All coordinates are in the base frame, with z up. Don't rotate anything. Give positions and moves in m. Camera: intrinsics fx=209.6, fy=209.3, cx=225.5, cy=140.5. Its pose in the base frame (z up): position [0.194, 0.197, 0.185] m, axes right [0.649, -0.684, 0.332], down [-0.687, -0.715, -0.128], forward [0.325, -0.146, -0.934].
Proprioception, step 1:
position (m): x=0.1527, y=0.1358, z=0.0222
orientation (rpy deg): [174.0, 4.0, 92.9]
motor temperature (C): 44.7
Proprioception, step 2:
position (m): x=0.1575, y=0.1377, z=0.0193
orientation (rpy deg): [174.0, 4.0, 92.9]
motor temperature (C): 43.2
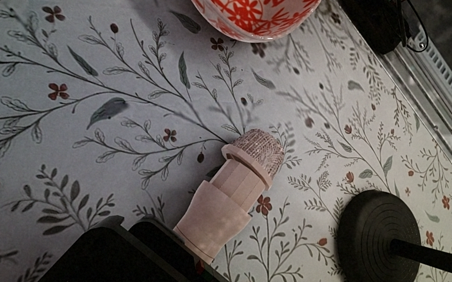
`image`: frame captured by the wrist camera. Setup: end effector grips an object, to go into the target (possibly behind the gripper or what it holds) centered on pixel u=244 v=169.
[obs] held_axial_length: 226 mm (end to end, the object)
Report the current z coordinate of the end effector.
0.0193 m

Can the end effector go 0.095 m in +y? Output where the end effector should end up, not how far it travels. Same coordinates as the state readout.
x=0.1575, y=0.2327, z=0.0193

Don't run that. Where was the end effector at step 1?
x=0.1527, y=0.1358, z=0.0222
